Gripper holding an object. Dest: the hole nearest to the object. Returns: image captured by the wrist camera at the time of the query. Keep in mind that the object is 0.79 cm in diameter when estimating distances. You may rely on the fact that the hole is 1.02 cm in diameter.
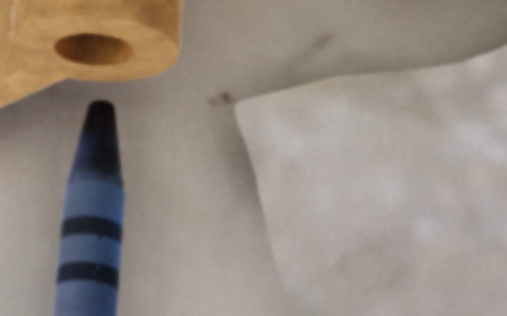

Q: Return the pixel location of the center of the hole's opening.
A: (94, 50)
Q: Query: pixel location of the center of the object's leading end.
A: (101, 104)
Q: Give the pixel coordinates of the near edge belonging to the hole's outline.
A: (95, 33)
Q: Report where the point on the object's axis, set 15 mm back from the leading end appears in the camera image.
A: (93, 211)
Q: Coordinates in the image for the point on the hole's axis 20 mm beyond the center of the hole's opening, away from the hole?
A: (82, 200)
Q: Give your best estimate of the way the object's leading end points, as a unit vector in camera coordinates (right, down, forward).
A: [0.09, -0.92, 0.39]
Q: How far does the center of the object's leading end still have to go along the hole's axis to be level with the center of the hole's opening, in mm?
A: 4.0 mm
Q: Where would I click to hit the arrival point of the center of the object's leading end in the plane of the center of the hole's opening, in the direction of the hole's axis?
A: (103, 75)
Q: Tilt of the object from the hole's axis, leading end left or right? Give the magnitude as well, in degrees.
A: Right, 0.3 deg
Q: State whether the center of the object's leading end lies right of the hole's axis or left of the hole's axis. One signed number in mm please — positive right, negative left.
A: 1.5
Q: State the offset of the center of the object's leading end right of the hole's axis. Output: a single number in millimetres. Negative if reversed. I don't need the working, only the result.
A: 1.5
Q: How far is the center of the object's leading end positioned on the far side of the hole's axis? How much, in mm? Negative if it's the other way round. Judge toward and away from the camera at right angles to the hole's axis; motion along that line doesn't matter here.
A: 8.2
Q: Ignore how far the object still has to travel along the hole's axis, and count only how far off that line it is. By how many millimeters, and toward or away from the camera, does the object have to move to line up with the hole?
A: 8.2 mm toward the camera.
